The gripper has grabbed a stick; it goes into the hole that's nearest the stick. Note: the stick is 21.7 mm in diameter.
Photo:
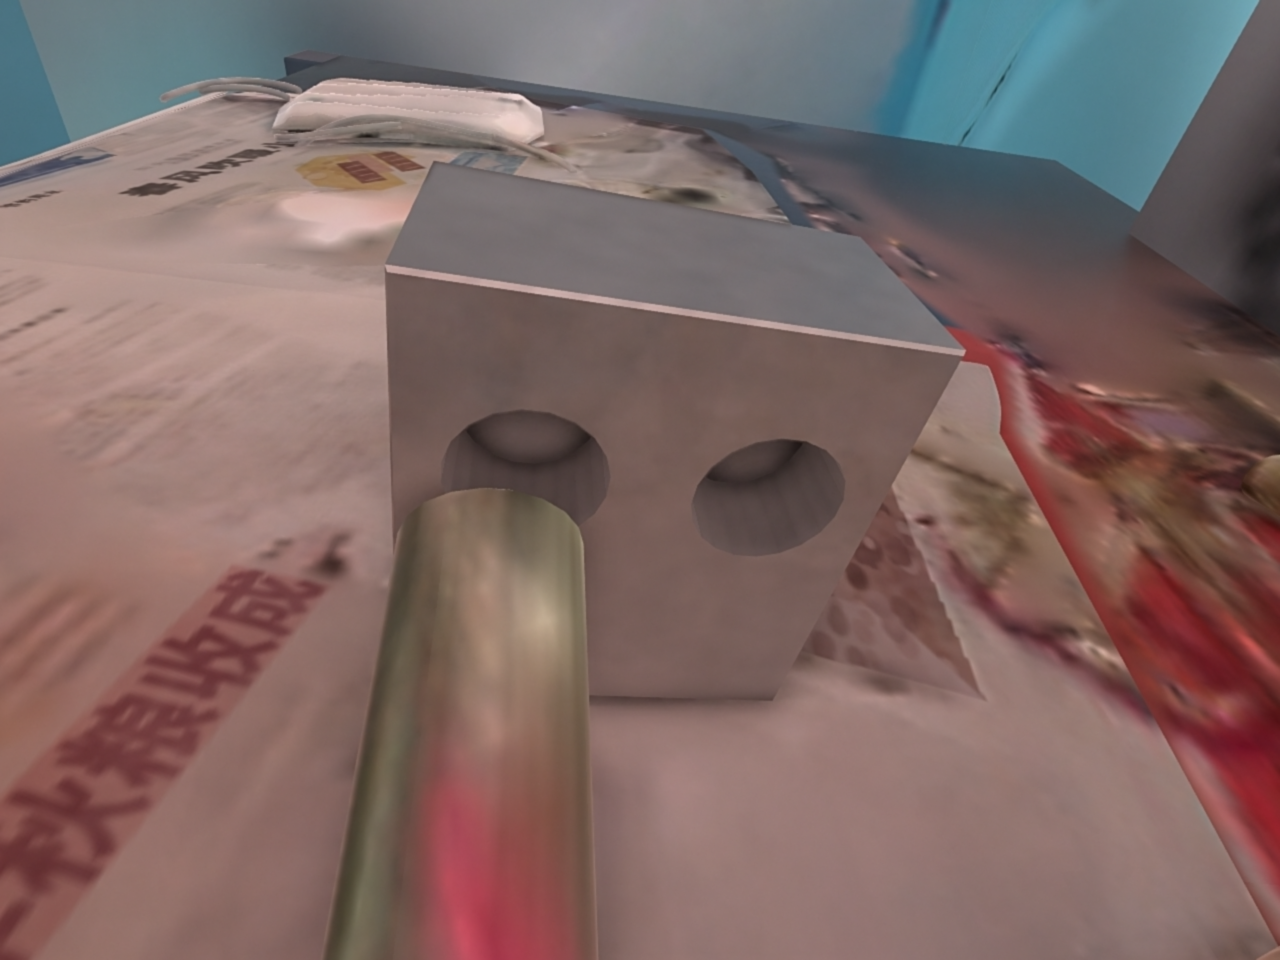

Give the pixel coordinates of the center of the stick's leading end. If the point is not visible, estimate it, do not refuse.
(492, 543)
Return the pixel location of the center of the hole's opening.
(526, 479)
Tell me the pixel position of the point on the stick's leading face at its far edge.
(490, 592)
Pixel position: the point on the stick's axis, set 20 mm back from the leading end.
(481, 701)
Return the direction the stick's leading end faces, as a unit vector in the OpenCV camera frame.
[-0.09, -0.75, 0.66]
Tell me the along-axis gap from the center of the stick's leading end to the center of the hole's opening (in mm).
15.7
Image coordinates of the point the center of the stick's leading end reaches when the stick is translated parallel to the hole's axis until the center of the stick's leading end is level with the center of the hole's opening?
(500, 463)
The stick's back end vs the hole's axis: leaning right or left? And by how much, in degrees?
1° right
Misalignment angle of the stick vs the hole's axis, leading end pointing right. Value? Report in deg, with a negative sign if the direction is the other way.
-1
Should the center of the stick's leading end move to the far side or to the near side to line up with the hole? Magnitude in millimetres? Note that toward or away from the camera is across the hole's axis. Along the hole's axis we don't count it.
2.5 mm to the far side
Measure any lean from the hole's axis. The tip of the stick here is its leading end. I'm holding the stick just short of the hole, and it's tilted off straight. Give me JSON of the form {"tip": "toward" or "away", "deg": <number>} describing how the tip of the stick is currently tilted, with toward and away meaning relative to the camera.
{"tip": "toward", "deg": 9}
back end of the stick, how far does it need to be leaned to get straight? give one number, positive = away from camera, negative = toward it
-9°
